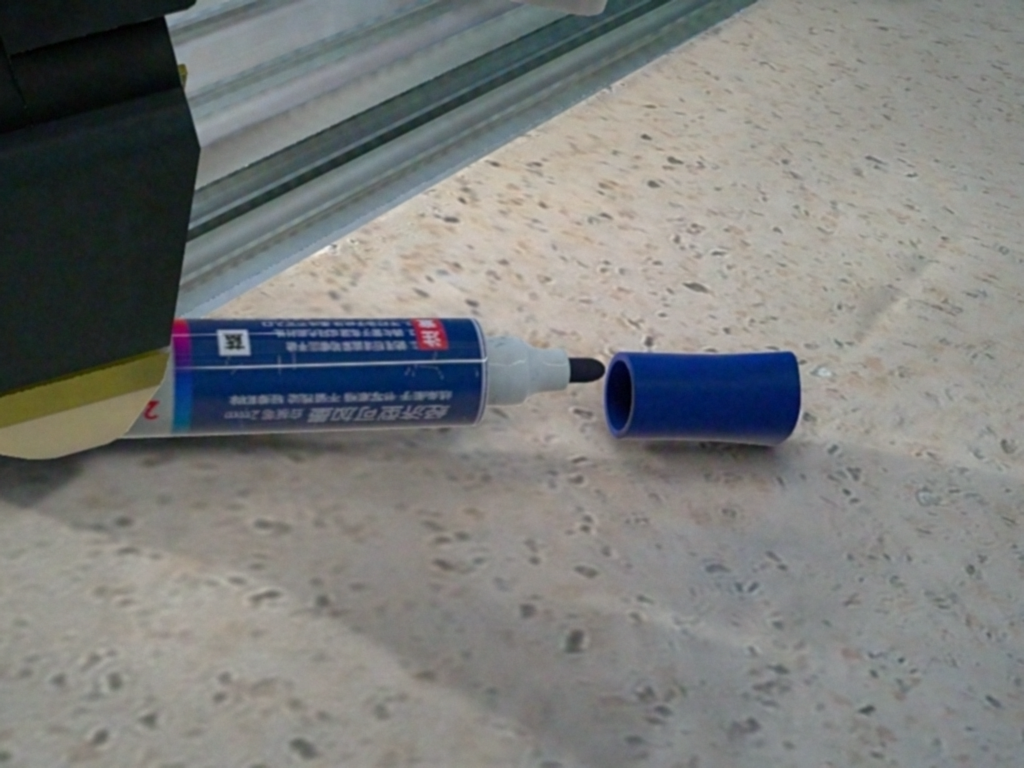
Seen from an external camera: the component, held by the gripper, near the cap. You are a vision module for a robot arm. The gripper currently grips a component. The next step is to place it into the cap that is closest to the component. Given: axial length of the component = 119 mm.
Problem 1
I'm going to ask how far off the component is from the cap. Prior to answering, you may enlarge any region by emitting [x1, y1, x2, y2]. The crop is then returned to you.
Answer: [430, 260, 700, 530]
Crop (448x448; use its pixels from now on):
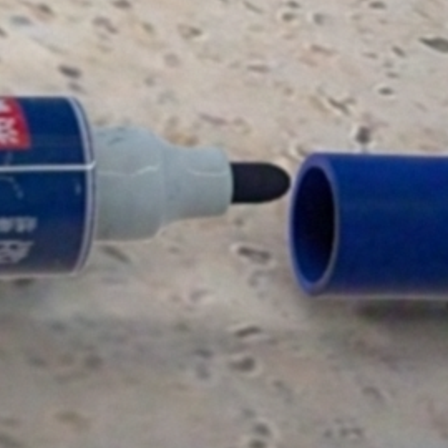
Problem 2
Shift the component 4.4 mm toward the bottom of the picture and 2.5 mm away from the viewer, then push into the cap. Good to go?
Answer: No. Swing the component's back end 2 degrees toward the top of the picture, pivoting on its leading end. Then make that move, and guide it straight in.
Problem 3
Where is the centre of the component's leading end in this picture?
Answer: (290, 182)
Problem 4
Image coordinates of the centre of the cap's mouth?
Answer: (313, 224)
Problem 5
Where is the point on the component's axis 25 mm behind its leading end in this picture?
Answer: (61, 186)
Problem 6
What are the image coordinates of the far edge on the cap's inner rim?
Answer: (292, 223)
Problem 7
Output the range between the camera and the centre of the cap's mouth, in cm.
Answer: 31.5 cm
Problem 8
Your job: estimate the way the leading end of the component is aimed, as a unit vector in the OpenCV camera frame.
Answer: [0.96, -0.02, 0.29]
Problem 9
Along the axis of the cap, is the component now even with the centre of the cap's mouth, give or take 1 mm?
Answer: No
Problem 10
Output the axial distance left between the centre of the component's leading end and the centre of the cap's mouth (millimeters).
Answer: 3.6 mm
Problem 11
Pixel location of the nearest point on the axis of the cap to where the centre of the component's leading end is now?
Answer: (281, 223)
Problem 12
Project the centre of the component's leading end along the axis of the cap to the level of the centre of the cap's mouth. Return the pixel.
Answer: (322, 183)
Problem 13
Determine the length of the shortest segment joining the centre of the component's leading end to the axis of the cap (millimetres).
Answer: 5.1 mm
